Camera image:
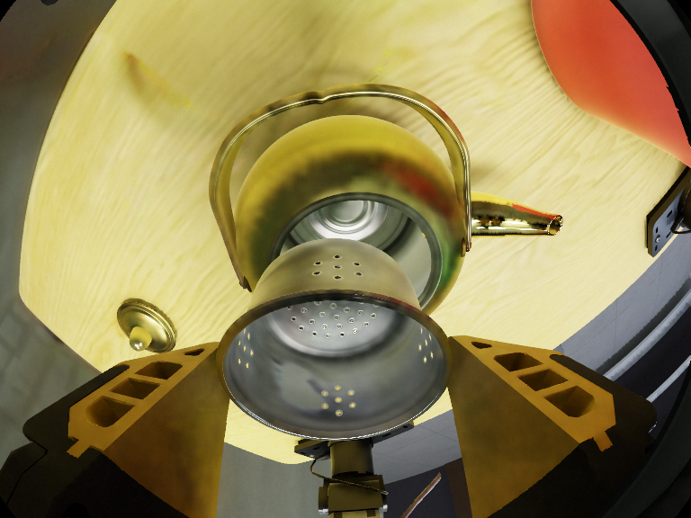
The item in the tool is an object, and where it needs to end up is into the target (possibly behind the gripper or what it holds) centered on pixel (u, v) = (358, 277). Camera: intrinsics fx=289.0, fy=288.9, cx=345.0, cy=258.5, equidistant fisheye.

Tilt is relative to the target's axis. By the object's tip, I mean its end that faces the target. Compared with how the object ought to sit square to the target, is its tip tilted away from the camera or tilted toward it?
Away from the camera

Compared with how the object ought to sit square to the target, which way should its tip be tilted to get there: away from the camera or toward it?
Toward it

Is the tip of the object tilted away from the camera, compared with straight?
Yes

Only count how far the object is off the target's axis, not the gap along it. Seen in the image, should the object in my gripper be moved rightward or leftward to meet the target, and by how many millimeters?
Rightward, 11.3 mm

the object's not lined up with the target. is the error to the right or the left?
to the left

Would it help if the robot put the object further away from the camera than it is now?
No

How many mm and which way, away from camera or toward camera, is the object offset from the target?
3.4 mm away from the camera.
